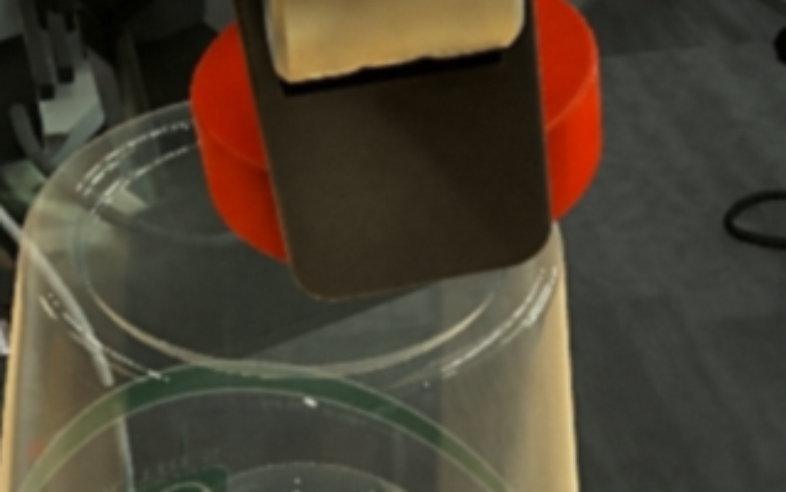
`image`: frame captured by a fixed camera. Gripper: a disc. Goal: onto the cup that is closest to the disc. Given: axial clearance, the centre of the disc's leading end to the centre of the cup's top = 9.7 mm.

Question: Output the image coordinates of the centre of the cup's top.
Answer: [293, 242]
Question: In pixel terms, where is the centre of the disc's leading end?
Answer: [403, 152]
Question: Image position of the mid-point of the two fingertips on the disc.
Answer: [394, 131]
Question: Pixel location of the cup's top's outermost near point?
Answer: [281, 383]
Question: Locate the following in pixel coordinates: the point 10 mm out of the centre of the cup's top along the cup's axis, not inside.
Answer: [294, 154]
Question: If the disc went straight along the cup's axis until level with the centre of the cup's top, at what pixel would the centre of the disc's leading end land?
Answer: [398, 236]
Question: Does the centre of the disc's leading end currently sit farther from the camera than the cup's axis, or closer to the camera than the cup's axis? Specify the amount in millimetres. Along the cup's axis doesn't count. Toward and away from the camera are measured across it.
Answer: 1.5 mm farther
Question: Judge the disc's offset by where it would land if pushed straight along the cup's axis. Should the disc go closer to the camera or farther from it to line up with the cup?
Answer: Closer
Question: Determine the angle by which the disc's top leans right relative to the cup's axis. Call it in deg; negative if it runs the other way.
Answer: -9.0
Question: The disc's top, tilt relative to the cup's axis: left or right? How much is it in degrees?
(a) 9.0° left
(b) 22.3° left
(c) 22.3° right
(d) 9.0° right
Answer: a
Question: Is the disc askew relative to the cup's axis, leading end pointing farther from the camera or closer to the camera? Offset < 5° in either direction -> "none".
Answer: none
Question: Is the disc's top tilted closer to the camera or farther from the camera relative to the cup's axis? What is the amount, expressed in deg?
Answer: 2.9° closer
